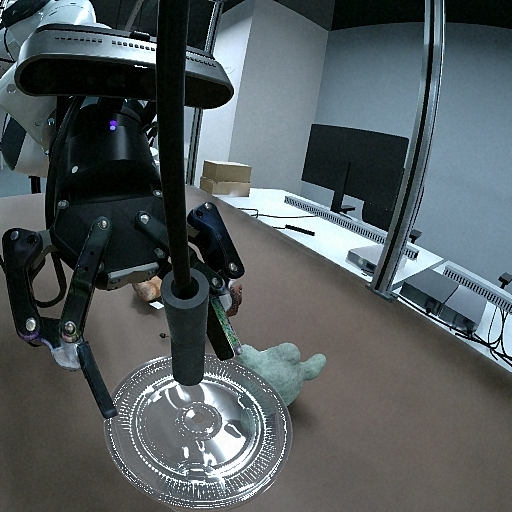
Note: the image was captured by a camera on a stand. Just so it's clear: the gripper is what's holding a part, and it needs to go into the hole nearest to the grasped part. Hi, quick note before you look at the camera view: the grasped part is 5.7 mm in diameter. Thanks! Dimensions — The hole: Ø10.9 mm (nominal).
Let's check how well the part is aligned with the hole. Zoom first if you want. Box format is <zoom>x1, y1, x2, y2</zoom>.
<zoom>100, 210, 260, 370</zoom>
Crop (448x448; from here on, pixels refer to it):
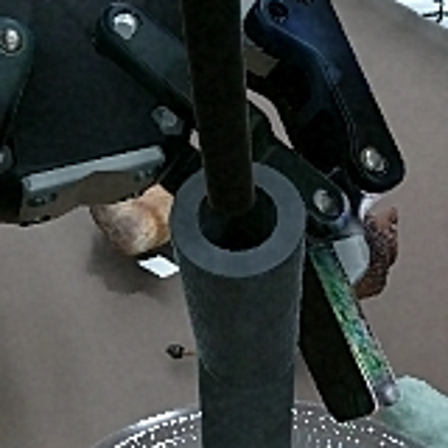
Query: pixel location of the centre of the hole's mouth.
[237, 215]
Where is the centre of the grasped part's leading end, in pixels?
[232, 197]
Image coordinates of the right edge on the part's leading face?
[255, 195]
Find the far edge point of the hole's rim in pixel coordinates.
[235, 181]
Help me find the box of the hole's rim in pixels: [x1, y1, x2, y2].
[196, 181, 278, 251]
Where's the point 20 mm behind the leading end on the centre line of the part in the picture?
[217, 77]
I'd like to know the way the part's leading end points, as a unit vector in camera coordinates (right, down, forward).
[-0.13, 0.68, 0.72]
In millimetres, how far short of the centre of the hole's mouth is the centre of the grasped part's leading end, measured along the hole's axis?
9.3 mm
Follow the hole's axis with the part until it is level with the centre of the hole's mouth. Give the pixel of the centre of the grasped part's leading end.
[234, 236]
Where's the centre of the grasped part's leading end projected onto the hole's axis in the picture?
[235, 175]
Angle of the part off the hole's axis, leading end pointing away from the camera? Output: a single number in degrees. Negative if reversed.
-4
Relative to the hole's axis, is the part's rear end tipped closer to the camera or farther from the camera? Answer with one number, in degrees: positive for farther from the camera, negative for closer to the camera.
+4
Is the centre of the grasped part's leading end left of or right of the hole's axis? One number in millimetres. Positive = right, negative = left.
-0.5
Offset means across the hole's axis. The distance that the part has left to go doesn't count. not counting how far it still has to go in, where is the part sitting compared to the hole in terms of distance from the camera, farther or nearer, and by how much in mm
nearer, 3.2 mm
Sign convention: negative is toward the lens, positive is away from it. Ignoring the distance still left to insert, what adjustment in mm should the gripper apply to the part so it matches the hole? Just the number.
3.2
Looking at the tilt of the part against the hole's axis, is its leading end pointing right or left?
Right
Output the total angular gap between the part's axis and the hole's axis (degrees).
5°
